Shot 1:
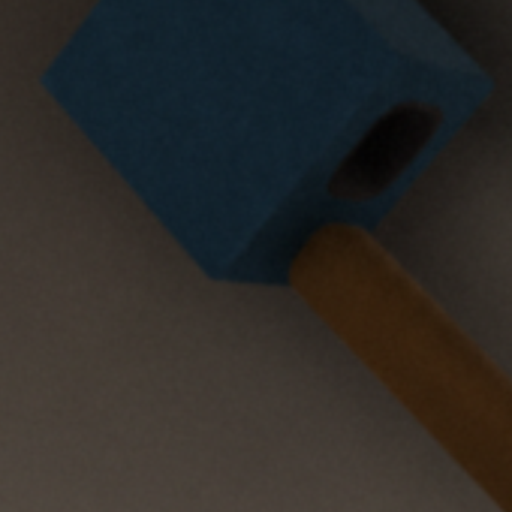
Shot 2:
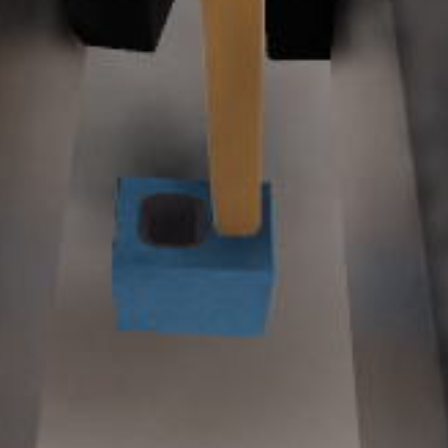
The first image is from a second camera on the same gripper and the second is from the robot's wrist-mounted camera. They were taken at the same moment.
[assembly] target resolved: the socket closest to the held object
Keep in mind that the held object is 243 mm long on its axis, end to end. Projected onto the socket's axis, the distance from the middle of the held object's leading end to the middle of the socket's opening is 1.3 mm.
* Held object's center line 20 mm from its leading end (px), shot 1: [478, 414]

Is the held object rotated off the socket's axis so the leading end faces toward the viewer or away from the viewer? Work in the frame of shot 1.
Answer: Away

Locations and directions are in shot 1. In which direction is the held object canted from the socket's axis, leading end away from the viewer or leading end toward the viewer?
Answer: Away
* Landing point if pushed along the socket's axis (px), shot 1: [311, 240]

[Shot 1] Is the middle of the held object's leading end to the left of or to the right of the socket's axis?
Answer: Left

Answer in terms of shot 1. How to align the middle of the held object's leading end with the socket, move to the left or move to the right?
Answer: Right
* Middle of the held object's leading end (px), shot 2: [237, 219]
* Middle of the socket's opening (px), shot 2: [171, 220]

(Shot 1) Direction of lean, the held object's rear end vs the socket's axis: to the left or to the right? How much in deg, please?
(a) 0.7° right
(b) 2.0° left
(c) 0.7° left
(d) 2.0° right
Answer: d

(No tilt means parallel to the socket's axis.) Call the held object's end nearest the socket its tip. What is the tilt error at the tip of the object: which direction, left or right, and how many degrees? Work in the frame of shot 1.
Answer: Left, 2.0°
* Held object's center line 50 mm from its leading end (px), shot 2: [232, 35]
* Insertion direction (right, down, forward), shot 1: [-0.62, -0.71, 0.34]
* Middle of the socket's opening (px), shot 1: [385, 151]
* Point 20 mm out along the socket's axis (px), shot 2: [173, 150]

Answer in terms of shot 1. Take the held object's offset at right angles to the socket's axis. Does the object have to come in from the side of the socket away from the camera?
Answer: Yes
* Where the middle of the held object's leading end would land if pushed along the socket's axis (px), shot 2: [236, 223]
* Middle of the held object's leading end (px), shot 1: [321, 251]

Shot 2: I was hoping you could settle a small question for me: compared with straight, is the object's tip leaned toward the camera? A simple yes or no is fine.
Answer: No
